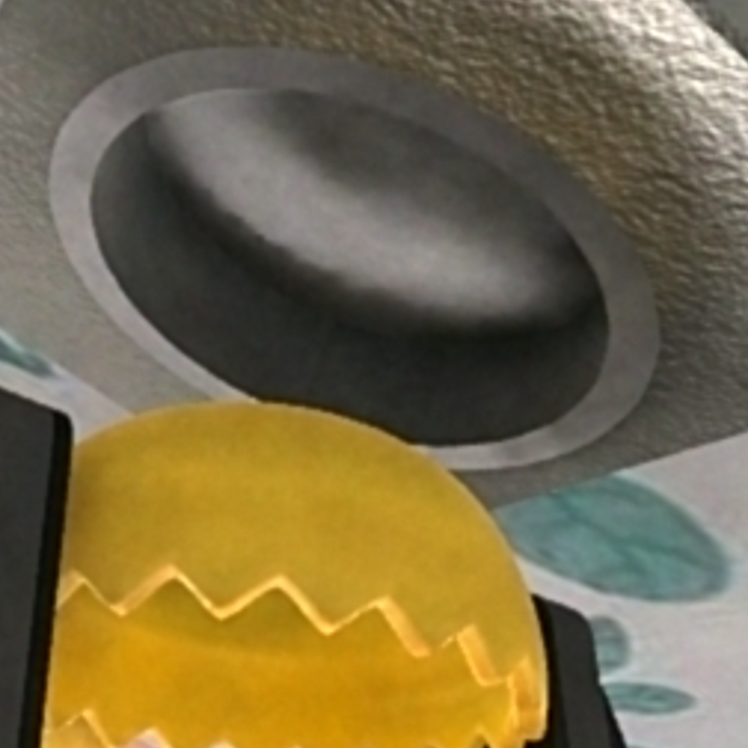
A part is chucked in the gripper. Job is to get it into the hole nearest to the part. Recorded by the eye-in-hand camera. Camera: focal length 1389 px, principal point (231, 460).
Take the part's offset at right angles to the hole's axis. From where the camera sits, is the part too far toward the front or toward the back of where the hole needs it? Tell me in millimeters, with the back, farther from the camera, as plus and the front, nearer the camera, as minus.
+5.4 mm
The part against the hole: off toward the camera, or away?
away
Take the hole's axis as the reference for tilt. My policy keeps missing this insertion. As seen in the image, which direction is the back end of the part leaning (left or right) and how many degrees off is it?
Right, 14 degrees
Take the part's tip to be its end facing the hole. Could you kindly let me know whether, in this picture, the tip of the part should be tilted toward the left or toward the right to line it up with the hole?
The tip should be tilted toward the right.
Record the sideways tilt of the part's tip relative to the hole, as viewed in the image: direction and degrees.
Left, 14°
